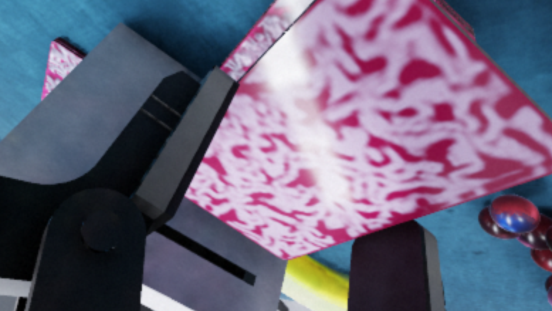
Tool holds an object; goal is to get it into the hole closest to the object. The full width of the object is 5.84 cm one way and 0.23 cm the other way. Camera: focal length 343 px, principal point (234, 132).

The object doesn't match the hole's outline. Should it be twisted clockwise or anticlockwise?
anticlockwise

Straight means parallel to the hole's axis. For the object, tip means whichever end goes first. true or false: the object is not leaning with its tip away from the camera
true

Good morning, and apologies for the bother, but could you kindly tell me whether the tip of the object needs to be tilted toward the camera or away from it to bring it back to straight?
Away

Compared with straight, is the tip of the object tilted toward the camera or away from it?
The tip is tilted 4° toward the camera.

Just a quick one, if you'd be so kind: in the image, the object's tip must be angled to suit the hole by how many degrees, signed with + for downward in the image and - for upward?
-2°

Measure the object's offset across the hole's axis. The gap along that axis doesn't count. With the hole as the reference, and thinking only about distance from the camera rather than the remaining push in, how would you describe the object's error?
Further from the camera than the target

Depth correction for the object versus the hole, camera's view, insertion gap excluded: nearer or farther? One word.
nearer

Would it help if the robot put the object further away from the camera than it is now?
No
